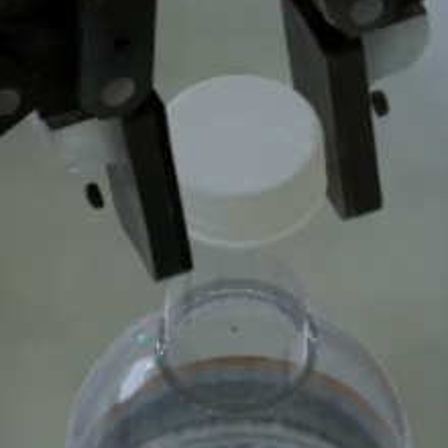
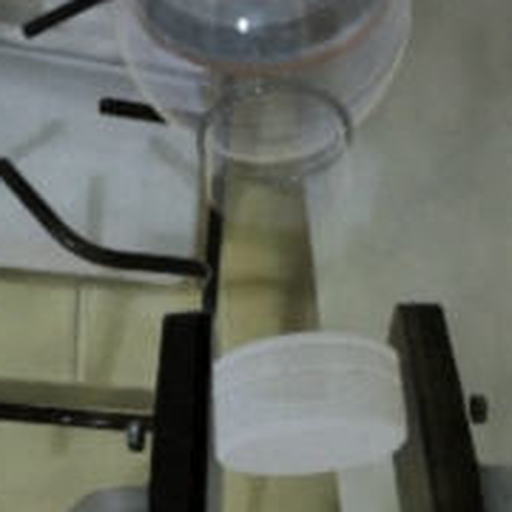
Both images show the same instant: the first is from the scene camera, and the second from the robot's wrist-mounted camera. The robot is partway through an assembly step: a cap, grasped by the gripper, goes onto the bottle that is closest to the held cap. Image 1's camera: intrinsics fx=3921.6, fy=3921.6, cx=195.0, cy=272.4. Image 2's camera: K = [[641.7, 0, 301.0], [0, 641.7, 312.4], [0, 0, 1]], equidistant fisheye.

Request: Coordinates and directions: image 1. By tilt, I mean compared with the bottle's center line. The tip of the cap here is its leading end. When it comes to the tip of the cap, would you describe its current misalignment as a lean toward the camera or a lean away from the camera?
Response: Toward
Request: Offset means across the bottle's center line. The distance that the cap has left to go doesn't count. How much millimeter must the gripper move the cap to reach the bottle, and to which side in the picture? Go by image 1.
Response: 0.7 mm to the left
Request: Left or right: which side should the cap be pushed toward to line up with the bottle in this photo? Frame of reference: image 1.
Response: left
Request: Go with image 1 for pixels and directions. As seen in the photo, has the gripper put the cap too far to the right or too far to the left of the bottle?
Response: It has put it too far to the right.
